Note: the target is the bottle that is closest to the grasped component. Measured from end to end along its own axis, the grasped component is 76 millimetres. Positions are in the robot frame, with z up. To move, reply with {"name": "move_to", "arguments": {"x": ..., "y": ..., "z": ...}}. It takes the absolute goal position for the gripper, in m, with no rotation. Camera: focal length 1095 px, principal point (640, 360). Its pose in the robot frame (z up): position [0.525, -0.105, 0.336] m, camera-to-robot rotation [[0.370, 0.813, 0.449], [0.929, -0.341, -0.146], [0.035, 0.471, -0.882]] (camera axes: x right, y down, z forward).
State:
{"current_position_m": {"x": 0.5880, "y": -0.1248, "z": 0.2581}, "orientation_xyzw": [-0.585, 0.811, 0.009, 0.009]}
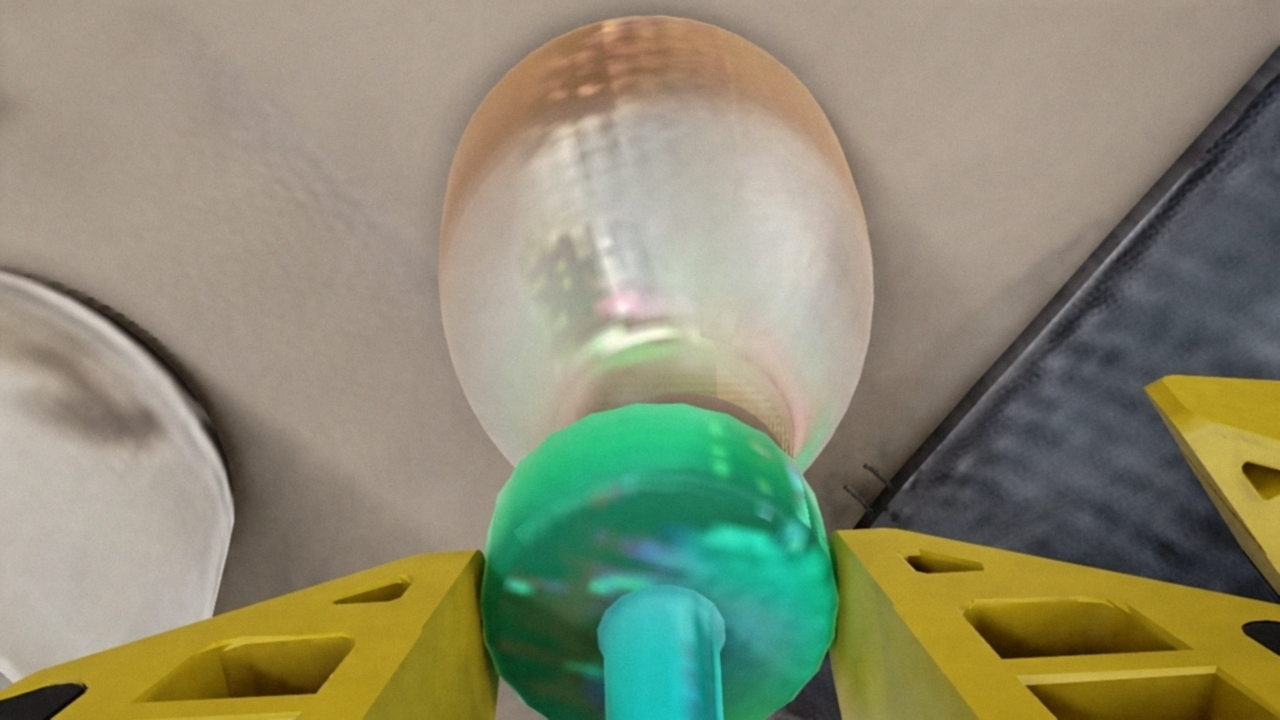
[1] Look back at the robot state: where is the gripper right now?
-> {"x": 0.5880, "y": -0.1248, "z": 0.2581}
